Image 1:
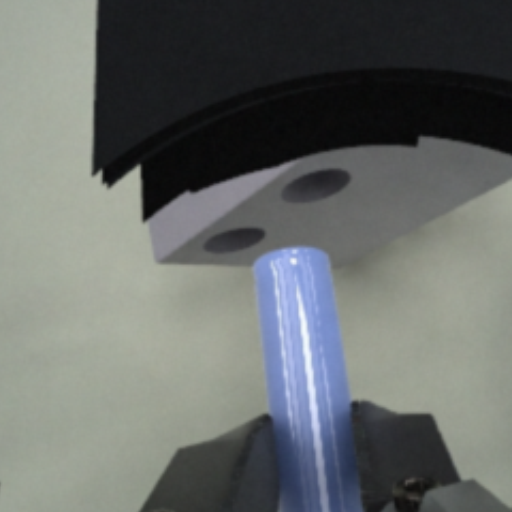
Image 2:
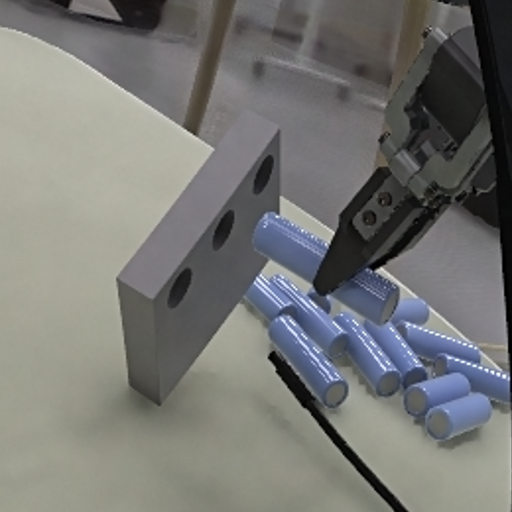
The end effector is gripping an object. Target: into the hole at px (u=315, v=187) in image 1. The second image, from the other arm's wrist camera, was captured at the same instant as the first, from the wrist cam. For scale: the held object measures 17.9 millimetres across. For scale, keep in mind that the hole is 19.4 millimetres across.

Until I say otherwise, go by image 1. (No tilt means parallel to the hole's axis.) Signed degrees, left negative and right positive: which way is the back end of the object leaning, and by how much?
-7°
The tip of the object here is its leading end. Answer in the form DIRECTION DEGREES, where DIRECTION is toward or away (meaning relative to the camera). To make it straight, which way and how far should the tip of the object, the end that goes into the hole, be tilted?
toward 2
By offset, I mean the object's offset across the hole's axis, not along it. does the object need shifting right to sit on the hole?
yes
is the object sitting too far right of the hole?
no
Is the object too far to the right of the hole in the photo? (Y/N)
N
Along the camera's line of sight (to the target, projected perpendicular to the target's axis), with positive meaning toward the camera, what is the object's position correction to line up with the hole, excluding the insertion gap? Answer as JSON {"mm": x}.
{"mm": -12.4}
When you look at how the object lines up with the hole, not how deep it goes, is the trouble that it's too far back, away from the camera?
No
